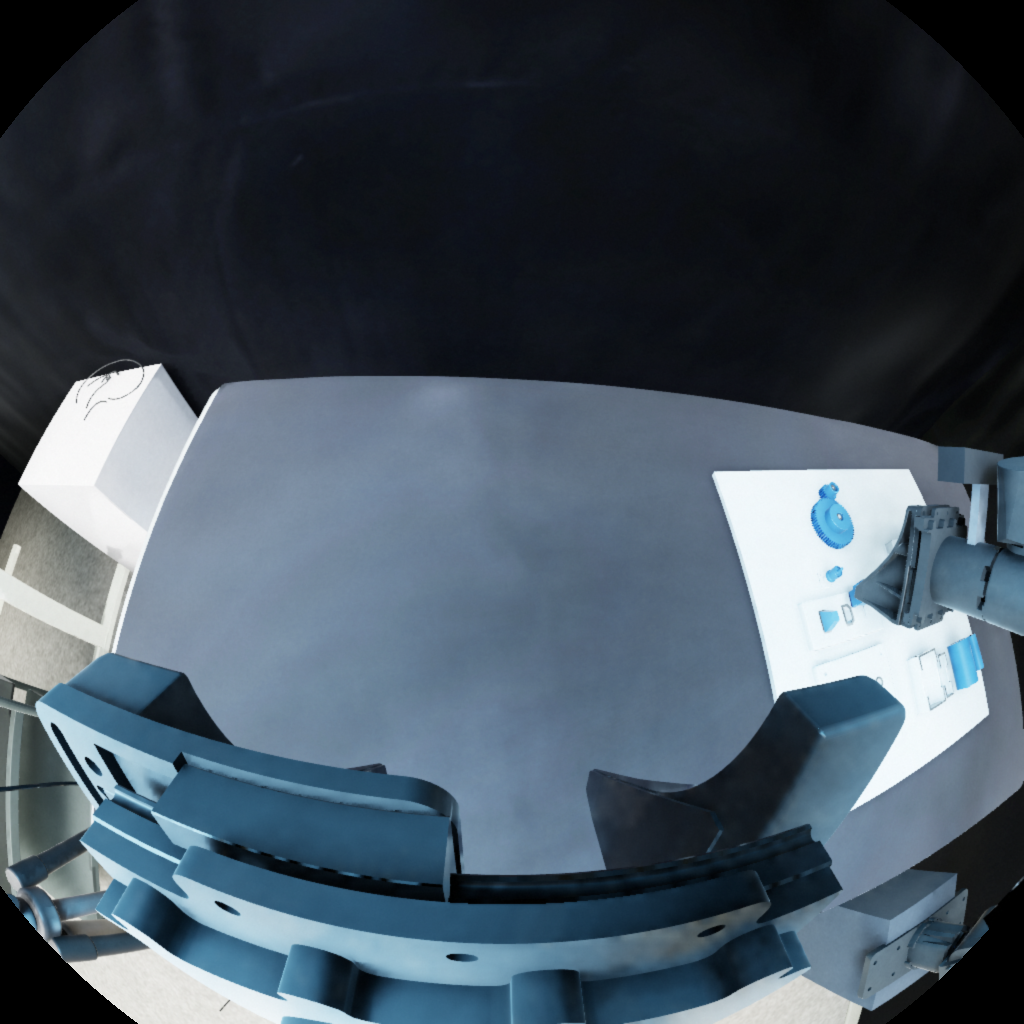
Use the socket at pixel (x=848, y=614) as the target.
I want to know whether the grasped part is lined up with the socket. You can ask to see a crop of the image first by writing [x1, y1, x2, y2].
[780, 560, 880, 660]
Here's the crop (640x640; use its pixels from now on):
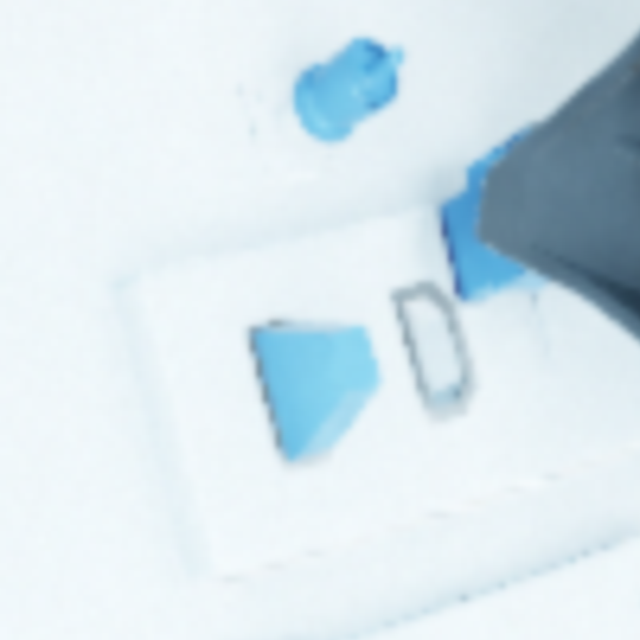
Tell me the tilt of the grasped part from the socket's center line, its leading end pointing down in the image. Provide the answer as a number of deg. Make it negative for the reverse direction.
2.9
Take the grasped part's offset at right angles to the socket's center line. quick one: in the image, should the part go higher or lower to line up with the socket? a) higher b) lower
b
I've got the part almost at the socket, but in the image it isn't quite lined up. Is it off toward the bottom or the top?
top
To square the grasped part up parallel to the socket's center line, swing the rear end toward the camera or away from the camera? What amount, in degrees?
Toward, 1.9 deg
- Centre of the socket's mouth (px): (437, 350)
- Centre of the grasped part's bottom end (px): (462, 256)
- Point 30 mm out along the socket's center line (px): (556, 287)
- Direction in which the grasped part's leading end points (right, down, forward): [-0.06, 0.54, 0.84]
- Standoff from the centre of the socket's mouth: 0.0123 m
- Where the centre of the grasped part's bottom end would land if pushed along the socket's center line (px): (415, 282)
